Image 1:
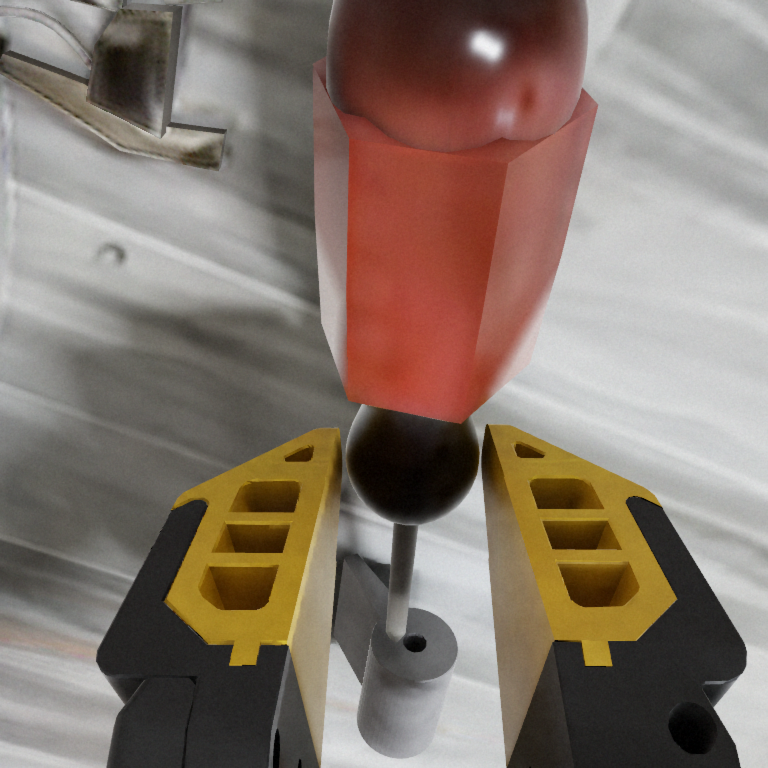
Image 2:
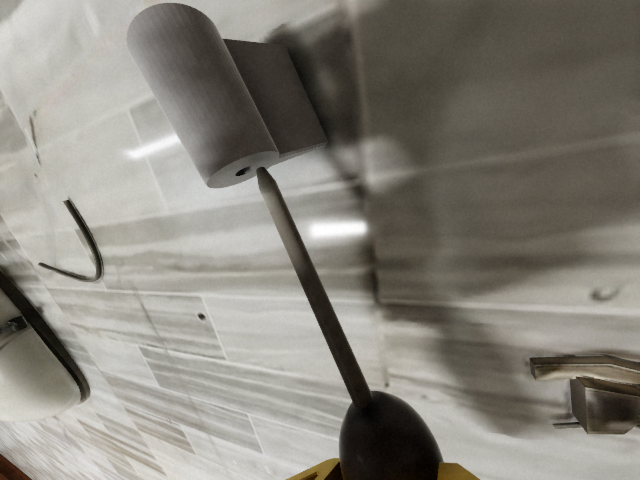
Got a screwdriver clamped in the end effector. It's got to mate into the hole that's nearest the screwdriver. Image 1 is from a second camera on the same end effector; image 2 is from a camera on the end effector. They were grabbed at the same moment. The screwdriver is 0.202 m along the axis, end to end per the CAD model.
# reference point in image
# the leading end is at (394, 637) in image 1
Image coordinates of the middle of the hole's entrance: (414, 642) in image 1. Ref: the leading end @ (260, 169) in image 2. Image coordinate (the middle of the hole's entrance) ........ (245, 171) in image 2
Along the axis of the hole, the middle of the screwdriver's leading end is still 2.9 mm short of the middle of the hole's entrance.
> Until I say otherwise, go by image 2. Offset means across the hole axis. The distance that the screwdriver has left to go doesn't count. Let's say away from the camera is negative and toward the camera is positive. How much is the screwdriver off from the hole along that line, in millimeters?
+4.7 mm
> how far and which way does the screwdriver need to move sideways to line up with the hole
5.0 mm left
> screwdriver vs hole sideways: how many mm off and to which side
5.0 mm, right
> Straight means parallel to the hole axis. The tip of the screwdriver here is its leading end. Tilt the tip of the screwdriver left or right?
Left
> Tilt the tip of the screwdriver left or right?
Left
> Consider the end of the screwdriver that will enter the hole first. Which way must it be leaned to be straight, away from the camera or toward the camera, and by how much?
Toward the camera, 15.1°
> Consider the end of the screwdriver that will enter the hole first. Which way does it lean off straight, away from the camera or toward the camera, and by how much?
Away from the camera, 15.1°
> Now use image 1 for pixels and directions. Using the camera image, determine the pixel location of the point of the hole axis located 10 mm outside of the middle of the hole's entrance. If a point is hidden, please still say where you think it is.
(419, 622)
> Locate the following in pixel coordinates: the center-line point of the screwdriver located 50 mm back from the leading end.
(403, 560)
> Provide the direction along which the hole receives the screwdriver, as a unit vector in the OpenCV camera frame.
[-0.13, 0.82, 0.56]
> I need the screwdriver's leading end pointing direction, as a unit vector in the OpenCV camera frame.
[-0.04, 0.66, 0.75]
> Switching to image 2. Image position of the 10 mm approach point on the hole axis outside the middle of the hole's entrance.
(258, 196)
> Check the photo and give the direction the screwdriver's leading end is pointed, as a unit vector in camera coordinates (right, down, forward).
[-0.41, -0.91, 0.10]
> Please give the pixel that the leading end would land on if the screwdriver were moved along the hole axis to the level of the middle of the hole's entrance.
(256, 161)
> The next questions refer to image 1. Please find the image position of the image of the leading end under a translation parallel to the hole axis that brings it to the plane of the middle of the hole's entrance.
(393, 643)
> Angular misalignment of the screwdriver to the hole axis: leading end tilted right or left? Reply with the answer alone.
right
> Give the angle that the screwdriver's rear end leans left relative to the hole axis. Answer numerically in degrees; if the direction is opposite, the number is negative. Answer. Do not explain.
1.8
